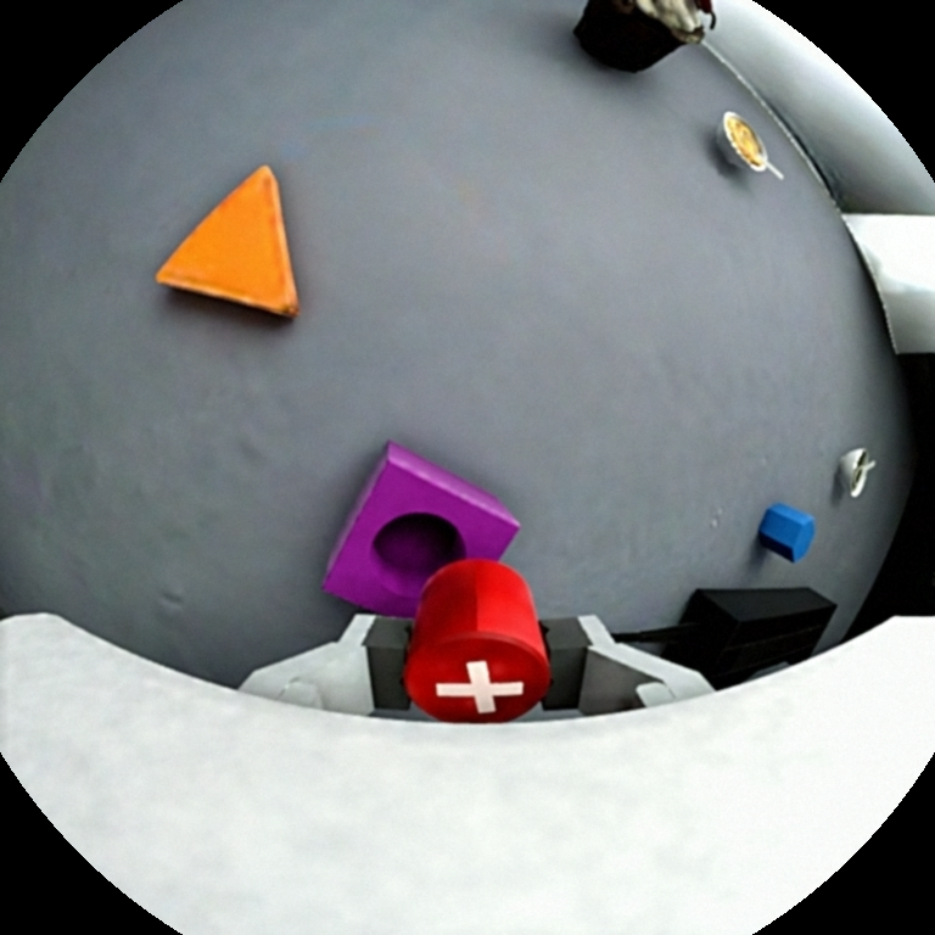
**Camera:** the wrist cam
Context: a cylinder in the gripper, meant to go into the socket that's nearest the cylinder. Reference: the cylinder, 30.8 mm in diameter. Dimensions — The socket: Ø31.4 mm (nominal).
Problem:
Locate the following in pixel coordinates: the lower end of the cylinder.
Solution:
(475, 606)

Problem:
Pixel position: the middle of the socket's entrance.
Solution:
(418, 557)

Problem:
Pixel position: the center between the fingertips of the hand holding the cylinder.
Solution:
(476, 641)

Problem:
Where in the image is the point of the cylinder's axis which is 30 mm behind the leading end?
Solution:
(476, 685)

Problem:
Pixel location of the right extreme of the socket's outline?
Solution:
(465, 544)

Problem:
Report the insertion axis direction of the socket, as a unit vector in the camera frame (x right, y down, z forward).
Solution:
[-0.20, -0.25, 0.95]

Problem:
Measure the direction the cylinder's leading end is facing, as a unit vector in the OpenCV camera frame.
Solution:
[0.01, -0.25, 0.97]

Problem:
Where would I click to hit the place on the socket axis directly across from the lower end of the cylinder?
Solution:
(426, 600)

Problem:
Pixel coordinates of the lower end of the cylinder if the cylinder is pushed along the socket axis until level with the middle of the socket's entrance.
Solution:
(459, 563)

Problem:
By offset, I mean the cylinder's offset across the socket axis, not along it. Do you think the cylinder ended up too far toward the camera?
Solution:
No

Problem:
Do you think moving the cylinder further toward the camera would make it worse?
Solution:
No

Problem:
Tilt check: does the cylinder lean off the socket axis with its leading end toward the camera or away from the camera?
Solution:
away

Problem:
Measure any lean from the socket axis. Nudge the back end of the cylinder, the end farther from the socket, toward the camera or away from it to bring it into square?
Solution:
Away from it

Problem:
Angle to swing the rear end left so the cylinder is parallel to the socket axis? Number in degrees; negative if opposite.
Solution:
-12

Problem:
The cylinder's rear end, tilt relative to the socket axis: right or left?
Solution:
left
